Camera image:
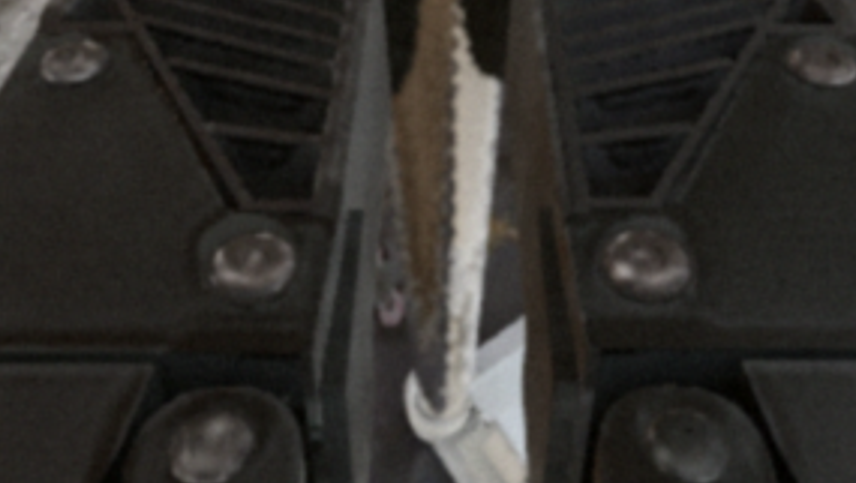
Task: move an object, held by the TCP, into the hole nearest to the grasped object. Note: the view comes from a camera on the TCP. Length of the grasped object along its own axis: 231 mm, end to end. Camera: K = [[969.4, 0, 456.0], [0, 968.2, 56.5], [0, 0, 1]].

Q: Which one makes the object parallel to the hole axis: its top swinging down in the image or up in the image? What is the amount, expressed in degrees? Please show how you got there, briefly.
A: Lower end at x=444, y=392
50 mm back along its center line: x=443, y=353
If it were straight, that would be at x=445, y=365
The difference has a component of 12.0 px up in the image
At about 4.18 px/mm, that's 12.0 / 4.18 = 2.9 mm
Its top leans asin(2.9 / 50) = 3° that way, so its lower end points down in the image
=> Down, 3°

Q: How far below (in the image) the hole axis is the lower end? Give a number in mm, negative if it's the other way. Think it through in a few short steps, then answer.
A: Lower end at x=444, y=392, hole at x=438, y=392
Gap along the axis ≈ 2.3 mm
Pushed straight in, it lands at x=444, y=393
Its miss has a component of 1.0 px down in the image
Scale that way ≈ 3.55 px/mm
Offset = 1.0 / 3.55 = 0.3 mm
=> 0.3

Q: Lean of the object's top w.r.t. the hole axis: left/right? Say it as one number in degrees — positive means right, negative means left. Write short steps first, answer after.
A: Lower end at x=444, y=392
50 mm back along its center line: x=443, y=353
If it were straight, that would be at x=445, y=365
The difference has a component of 1.6 px left
At about 4.04 px/mm, that's 1.6 / 4.04 = 0.4 mm
Its top leans asin(0.4 / 50) = 0° that way
=> 0
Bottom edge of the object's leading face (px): x=444, y=420
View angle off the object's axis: 10°
